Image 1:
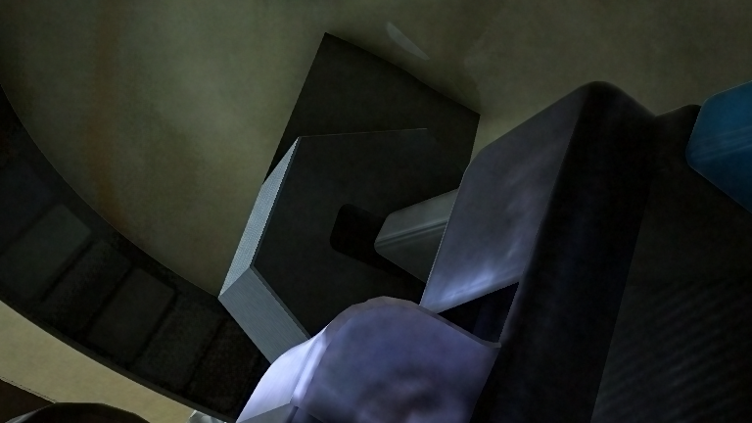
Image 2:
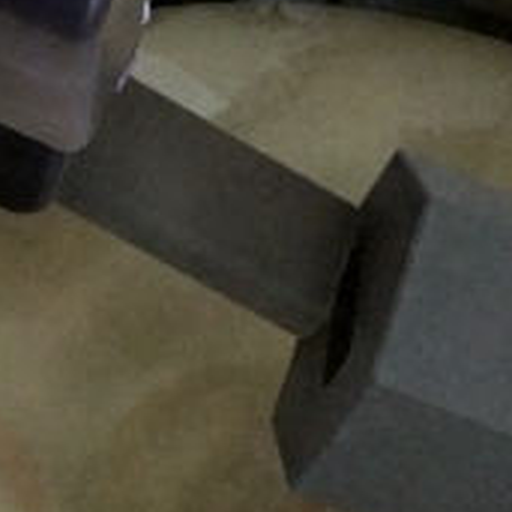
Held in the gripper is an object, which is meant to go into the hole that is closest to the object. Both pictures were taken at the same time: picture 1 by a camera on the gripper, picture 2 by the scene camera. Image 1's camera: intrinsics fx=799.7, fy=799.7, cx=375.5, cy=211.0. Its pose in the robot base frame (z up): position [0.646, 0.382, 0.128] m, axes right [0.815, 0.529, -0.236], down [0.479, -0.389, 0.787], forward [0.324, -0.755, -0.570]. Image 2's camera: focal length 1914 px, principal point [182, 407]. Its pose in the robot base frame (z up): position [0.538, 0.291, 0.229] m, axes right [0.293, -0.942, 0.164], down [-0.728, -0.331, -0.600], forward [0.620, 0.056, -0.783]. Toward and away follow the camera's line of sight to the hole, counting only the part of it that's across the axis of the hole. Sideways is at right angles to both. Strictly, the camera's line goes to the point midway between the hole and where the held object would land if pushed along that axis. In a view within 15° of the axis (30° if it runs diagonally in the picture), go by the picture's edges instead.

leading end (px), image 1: [426, 260]
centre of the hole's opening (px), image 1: [391, 247]
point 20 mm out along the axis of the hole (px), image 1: [449, 209]
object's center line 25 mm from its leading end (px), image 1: [519, 240]
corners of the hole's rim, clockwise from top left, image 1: [342, 200], [451, 248], [439, 294], [326, 246]
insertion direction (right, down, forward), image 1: [-0.36, 0.28, 0.89]
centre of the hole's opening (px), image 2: [343, 315]
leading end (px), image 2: [335, 275]
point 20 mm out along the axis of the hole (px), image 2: [186, 254]
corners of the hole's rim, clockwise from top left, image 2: [365, 238], [349, 354], [321, 394], [337, 279]
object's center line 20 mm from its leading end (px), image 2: [190, 193]
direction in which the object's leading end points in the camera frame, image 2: [0.86, 0.47, 0.20]
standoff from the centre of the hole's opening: 1.8 mm
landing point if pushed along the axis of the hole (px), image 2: [349, 281]
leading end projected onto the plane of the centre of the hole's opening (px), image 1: [421, 263]
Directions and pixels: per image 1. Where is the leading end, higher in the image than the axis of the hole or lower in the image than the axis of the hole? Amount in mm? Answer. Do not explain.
4.4 mm lower
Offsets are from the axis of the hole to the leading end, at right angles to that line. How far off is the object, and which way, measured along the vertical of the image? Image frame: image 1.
4.4 mm toward the bottom
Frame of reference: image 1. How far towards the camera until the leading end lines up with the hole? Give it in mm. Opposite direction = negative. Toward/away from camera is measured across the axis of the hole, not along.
3.1
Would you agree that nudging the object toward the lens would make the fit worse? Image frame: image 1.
No
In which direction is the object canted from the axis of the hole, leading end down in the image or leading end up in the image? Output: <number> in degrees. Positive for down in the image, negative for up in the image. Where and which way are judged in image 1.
-8
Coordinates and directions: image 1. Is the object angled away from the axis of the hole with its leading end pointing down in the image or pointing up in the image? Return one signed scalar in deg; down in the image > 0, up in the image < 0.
-8
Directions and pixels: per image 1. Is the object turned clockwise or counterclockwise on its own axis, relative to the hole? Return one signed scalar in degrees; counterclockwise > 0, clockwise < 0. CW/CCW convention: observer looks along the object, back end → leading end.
-7
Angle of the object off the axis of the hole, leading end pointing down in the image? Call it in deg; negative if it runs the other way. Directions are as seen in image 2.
8
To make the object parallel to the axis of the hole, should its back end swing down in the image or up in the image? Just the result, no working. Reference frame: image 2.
down
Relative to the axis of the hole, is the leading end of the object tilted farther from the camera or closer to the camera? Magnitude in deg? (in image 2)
1° farther
